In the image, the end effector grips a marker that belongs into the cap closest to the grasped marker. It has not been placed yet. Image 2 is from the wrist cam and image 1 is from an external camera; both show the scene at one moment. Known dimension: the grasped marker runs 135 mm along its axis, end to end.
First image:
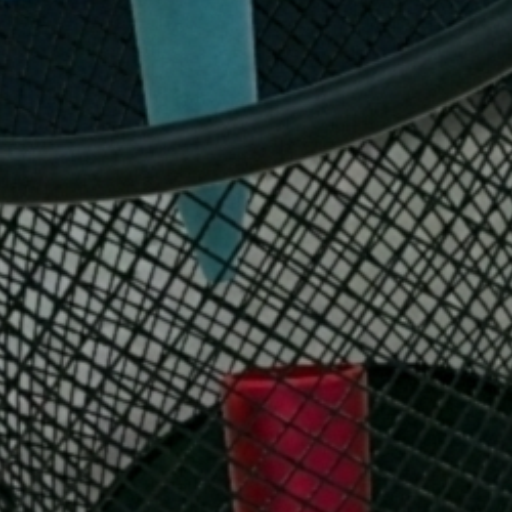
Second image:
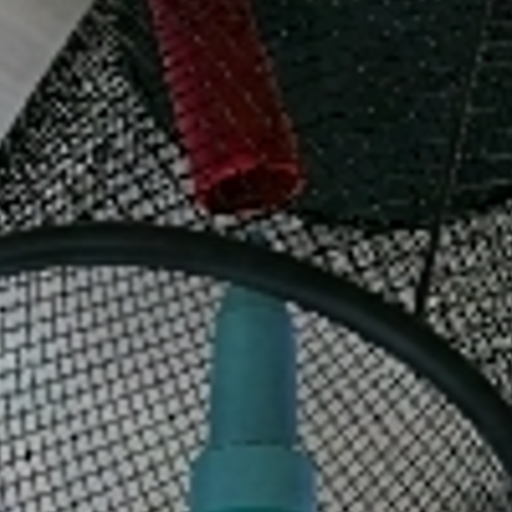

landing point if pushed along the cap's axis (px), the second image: (236, 167)
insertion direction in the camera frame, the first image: [0.08, 0.97, 0.23]
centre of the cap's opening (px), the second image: (251, 191)
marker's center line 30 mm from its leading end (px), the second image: (253, 428)
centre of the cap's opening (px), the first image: (292, 371)
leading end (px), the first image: (220, 279)
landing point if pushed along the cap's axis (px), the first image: (229, 382)

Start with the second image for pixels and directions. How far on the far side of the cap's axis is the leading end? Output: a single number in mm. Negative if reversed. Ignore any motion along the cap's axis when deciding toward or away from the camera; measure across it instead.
-8.9

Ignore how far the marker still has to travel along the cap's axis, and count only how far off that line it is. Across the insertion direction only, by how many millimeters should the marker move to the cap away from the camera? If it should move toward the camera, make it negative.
+8.9 mm
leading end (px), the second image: (255, 234)
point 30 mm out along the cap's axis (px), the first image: (270, 94)
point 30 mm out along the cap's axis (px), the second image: (300, 373)
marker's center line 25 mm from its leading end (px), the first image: (195, 39)

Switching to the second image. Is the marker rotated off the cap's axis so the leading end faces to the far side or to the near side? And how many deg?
far side, 9°

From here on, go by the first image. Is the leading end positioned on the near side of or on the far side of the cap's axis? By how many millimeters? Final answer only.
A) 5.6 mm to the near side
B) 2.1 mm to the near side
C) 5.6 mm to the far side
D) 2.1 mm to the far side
A

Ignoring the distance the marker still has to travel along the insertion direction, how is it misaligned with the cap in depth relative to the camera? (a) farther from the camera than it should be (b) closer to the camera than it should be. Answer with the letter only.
b

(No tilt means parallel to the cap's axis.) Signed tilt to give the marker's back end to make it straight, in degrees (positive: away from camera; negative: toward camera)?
+15°

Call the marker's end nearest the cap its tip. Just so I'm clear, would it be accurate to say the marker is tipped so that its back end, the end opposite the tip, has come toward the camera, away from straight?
Yes
